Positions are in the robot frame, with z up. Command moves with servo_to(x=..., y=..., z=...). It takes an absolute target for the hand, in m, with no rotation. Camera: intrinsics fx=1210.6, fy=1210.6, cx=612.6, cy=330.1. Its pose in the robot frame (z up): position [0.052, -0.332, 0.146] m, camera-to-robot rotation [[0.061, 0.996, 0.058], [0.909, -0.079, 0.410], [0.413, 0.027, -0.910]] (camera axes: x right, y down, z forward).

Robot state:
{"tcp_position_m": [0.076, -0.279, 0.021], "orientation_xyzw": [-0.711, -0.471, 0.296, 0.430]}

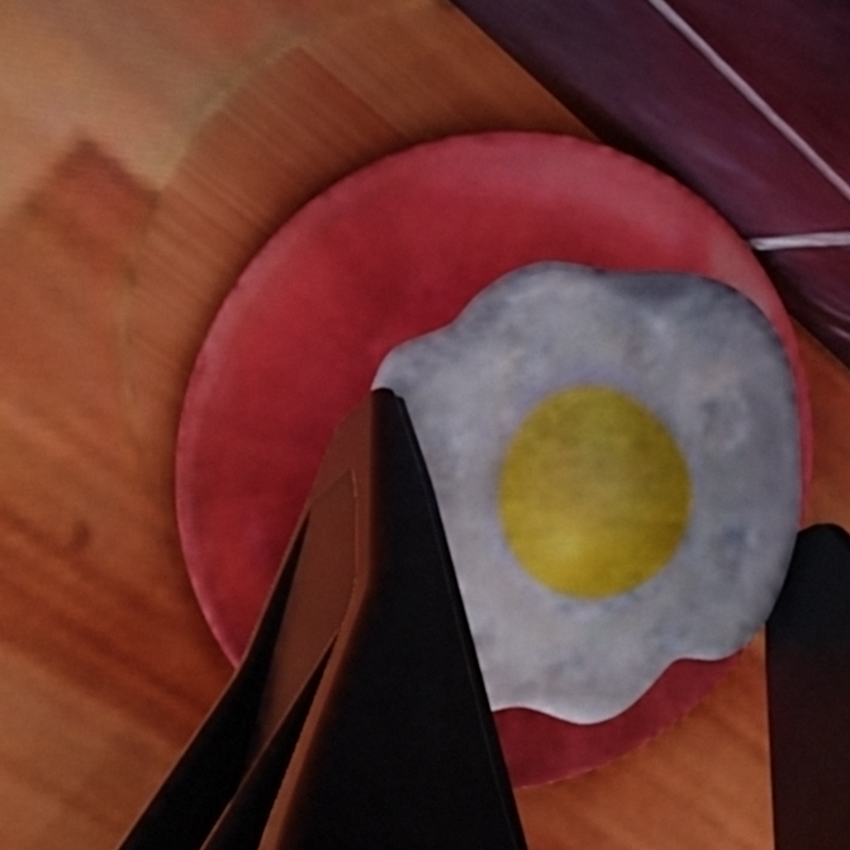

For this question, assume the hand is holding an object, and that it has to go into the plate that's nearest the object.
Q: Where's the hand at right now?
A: [0.076, -0.279, 0.021]
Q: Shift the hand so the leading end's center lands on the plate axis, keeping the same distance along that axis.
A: servo_to(x=0.079, y=-0.271, z=0.021)
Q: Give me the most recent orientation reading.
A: [-0.711, -0.471, 0.296, 0.430]
